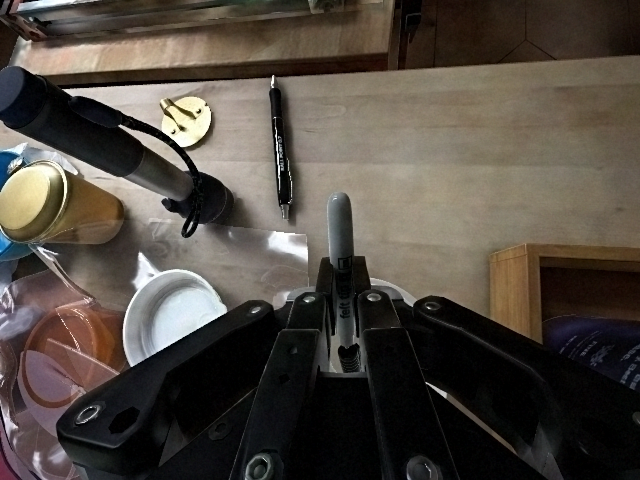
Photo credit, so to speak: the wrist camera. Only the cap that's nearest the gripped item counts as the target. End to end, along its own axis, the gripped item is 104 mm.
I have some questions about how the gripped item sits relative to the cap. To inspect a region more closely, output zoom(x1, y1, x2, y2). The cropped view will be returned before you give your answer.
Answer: zoom(300, 290, 400, 390)
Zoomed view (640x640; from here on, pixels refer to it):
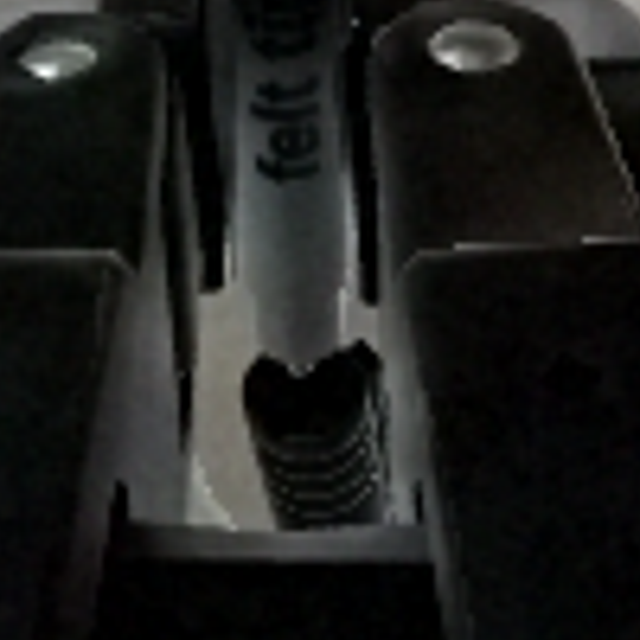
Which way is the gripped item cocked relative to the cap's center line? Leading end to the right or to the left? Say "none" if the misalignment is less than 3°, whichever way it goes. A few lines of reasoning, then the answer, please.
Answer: Leading end at (300, 368)
30 mm back along its center line: (289, 161)
If it were straight, that would be at (253, 157)
The difference has a component of 33.8 px to the right
At about 11.36 px/mm, that's 33.8 / 11.36 = 3.0 mm
Its tail end leans asin(3.0 / 30) = 6° that way, so its leading end points to the left
=> Left
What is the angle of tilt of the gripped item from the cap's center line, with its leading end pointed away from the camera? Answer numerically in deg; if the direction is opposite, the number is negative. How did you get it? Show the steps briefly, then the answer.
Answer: Leading end at (300, 368)
30 mm back along its center line: (289, 161)
If it were straight, that would be at (253, 157)
The difference has a component of 10.5 px nearer to the camera
At about 8.73 px/mm, that's 10.5 / 8.73 = 1.2 mm
Its tail end leans asin(1.2 / 30) = 2° that way, so its leading end points further from the camera
=> 2
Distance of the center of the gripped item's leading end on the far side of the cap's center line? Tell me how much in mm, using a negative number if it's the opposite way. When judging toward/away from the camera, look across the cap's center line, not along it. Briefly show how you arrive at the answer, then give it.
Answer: Leading end at (300, 368), cap at (303, 387)
Gap along the axis ≈ 2.8 mm
Pushed straight in, it lands at (303, 386)
Its miss has a component of 0.7 px further from the camera
Scale that way ≈ 8.96 px/mm
Offset = 0.7 / 8.96 = 0.1 mm
=> 0.1
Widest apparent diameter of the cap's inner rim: 111 px
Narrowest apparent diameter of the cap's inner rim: 97 px
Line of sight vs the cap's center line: 36°
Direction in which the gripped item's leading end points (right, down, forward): [0.09, 0.83, 0.56]
